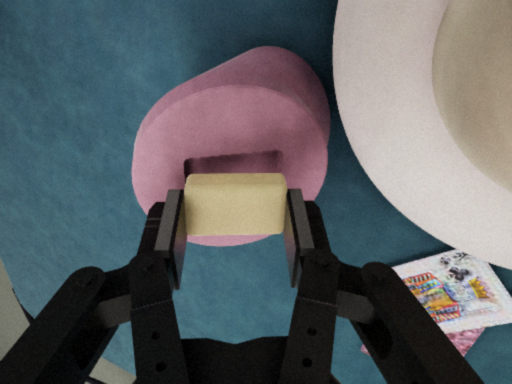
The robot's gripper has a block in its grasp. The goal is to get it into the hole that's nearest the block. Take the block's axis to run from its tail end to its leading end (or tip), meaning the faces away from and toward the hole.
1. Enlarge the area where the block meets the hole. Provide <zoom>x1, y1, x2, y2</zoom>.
<zoom>120, 90, 330, 300</zoom>
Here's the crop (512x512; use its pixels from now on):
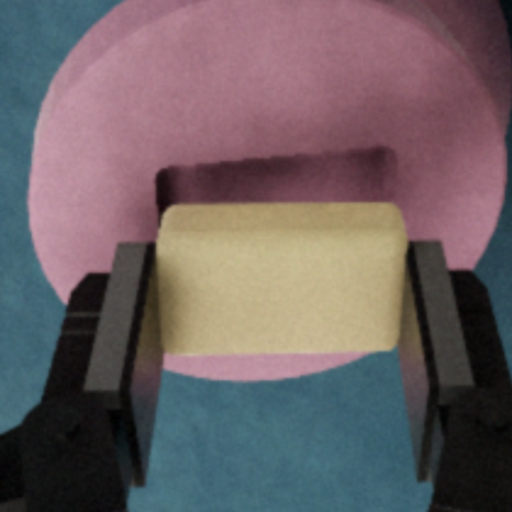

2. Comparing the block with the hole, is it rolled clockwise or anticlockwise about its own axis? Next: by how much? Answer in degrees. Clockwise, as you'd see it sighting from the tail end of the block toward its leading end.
Clockwise, 1°

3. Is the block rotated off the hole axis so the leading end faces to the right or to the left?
Right

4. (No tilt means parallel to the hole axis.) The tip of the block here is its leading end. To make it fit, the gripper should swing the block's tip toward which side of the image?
Left

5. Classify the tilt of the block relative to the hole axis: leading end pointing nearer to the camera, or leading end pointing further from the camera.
Further

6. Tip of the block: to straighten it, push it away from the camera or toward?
Toward

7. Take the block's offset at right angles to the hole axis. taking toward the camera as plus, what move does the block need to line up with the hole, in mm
+2.7 mm

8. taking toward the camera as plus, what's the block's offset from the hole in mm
-2.7 mm
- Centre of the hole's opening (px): (278, 216)
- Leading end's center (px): (281, 257)
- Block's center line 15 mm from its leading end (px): (281, 299)
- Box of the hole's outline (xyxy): [149, 144, 398, 283]
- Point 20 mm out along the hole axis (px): (294, 283)
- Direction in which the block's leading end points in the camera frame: [-0.05, -0.48, 0.88]
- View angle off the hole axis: 38°
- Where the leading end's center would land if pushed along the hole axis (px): (274, 228)
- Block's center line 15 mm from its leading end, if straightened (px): (293, 311)
